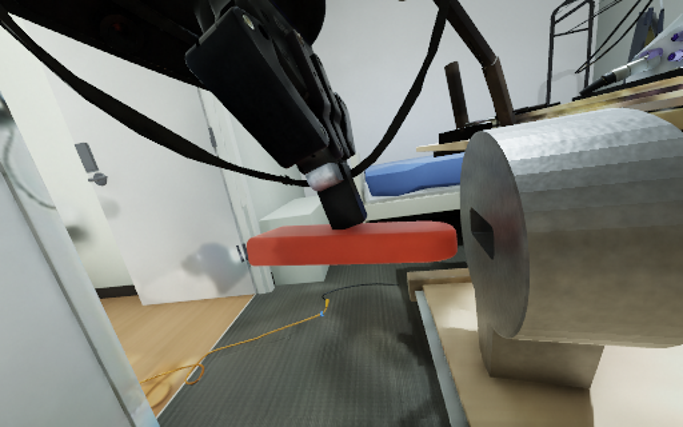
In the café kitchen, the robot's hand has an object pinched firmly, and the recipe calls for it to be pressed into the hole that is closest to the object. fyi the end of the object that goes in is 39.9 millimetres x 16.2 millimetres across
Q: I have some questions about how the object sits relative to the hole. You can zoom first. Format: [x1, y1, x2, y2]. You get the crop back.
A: [190, 27, 590, 427]
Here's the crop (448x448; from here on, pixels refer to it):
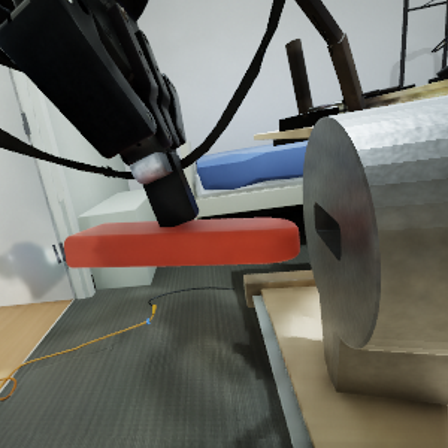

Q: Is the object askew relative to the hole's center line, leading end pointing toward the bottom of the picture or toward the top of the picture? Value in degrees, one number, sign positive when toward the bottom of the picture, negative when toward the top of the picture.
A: 1

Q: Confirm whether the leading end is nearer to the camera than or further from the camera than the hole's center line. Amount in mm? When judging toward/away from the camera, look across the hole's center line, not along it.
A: Hard to tell from this view: probably between 9 mm nearer and 3 mm further. A closer look or another angle would help.

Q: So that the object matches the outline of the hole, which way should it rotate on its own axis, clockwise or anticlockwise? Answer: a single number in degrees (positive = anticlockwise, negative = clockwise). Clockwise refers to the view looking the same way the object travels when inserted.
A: -8

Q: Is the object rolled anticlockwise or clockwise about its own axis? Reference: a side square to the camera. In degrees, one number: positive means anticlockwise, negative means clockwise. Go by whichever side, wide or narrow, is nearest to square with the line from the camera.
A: -14

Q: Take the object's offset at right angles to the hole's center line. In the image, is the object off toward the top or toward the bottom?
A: Bottom

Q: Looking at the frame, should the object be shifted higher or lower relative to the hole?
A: Higher

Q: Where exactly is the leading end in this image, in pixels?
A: [298, 237]

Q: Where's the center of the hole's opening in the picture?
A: [325, 227]

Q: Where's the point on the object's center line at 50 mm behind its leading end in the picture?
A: [195, 240]

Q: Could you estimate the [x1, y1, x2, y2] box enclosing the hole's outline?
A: [314, 201, 341, 260]

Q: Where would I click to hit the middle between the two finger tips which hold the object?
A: [181, 221]

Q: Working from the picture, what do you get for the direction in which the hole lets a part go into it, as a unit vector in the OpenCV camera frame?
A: [0.95, -0.09, -0.30]

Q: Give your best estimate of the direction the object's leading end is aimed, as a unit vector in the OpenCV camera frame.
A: [0.95, -0.07, -0.30]

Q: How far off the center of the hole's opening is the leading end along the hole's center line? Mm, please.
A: 13 mm

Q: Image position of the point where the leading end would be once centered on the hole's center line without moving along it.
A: [296, 229]

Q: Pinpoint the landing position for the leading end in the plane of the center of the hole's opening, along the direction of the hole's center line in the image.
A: [328, 235]

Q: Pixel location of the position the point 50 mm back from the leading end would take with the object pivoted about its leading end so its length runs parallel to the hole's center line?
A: [195, 242]
